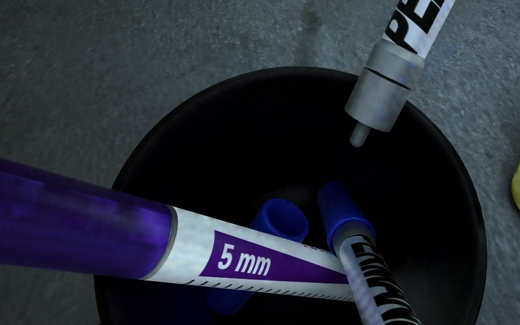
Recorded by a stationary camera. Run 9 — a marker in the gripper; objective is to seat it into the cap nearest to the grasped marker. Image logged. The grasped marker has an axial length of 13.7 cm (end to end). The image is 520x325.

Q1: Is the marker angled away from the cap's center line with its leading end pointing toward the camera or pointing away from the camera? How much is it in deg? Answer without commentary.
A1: 5° toward
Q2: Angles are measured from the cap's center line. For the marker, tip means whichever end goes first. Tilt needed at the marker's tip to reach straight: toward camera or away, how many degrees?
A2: Away, 5°
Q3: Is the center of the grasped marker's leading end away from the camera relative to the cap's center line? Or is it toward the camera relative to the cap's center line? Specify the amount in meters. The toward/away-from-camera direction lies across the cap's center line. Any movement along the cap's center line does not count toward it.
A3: 0.005 m toward
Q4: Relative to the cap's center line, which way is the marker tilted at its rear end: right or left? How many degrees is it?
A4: 12° left
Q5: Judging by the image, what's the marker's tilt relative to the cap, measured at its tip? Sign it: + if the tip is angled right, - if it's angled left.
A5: 12°
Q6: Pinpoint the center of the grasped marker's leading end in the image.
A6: (354, 146)
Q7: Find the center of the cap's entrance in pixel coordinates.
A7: (286, 217)
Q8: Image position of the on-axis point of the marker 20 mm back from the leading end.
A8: (389, 74)
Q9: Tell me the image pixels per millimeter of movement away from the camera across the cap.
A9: 2.0
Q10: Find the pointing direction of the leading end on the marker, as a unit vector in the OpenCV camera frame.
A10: [-0.41, 0.85, 0.31]
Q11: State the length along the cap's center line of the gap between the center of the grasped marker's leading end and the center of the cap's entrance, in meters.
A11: 0.036
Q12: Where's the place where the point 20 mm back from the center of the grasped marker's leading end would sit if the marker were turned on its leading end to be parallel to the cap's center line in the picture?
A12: (404, 84)
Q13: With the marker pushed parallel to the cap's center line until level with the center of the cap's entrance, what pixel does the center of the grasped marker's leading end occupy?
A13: (284, 230)
